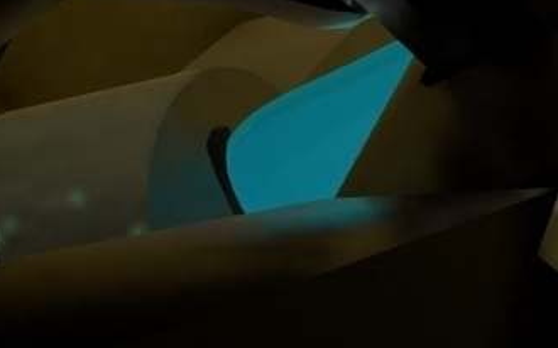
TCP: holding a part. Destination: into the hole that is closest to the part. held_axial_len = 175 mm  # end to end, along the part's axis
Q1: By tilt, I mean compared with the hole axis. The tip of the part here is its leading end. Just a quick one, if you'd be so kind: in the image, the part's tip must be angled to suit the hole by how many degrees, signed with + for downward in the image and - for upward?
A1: -17.7°

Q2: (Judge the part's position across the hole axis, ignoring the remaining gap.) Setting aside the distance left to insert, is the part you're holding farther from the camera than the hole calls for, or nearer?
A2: Nearer

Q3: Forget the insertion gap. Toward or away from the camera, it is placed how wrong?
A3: Too much toward the camera

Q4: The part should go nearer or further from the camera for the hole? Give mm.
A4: Further, 1.8 mm.
